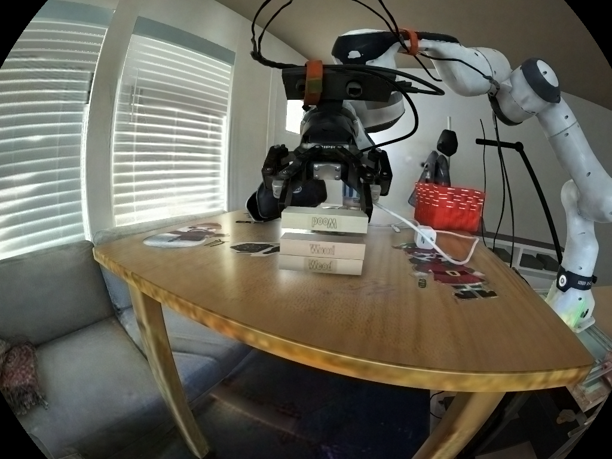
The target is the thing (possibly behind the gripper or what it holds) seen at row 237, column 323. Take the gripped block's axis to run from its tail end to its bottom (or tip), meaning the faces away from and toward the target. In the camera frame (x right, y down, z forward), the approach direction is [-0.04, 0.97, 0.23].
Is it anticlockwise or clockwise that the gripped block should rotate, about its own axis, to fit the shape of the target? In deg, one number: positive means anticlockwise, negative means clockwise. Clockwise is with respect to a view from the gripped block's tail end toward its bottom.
-1
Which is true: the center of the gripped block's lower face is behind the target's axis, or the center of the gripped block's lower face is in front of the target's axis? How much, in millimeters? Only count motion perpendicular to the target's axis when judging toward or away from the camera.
Hard to tell from this view: somewhere between 2.0 mm in front and 13.0 mm behind. A closer look or another angle would help.
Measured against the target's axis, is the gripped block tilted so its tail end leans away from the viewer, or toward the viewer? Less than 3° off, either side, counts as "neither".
toward
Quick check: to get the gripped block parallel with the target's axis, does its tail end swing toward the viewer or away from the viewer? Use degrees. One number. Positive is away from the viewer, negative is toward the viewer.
5
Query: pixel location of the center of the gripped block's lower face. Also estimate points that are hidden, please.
(324, 226)
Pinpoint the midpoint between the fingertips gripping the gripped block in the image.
(324, 219)
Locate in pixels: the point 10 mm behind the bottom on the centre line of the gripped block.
(325, 215)
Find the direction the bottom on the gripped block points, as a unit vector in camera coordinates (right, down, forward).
[-0.03, 0.95, 0.31]
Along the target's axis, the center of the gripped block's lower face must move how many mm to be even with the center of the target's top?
10.0 mm
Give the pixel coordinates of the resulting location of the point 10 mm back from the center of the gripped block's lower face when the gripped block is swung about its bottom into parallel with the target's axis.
(325, 215)
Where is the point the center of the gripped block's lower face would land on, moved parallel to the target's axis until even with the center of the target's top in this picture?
(323, 237)
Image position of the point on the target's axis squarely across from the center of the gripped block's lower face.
(323, 227)
